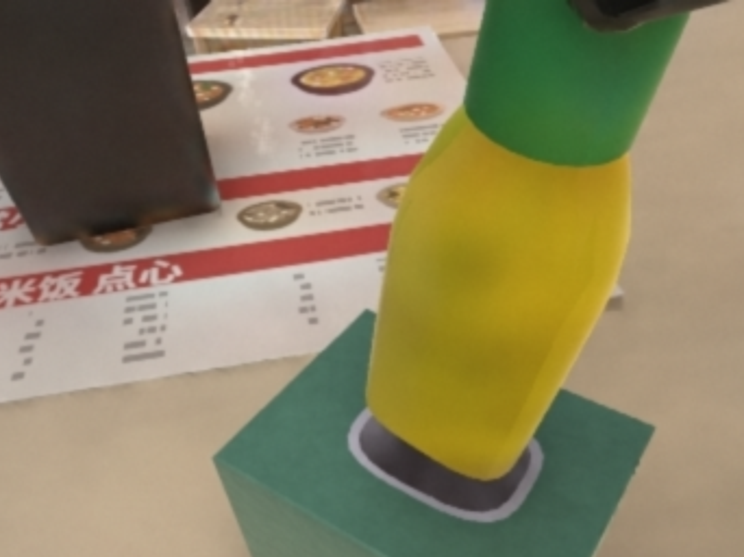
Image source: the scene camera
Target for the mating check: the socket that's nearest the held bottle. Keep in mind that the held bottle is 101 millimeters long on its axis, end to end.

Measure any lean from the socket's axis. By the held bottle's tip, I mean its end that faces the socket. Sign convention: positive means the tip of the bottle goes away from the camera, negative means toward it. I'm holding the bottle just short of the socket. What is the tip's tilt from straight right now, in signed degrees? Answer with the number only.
5

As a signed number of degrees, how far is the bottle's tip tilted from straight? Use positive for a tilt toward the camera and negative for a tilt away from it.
-5°

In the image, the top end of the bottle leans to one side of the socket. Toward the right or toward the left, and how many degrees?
Toward the right, 9°

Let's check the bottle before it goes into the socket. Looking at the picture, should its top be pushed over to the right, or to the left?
Left

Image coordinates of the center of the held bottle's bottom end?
(445, 418)

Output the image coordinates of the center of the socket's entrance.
(443, 445)

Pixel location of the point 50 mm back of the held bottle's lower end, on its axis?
(533, 163)

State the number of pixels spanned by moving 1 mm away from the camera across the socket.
4.2

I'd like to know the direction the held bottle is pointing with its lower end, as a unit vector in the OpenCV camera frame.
[-0.11, 0.57, 0.81]

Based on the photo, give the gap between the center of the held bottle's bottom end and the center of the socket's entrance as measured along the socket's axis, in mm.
8 mm

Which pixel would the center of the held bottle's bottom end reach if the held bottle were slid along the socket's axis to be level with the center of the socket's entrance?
(443, 447)

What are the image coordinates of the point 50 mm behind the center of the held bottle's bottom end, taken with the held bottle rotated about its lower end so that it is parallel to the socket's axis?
(464, 139)
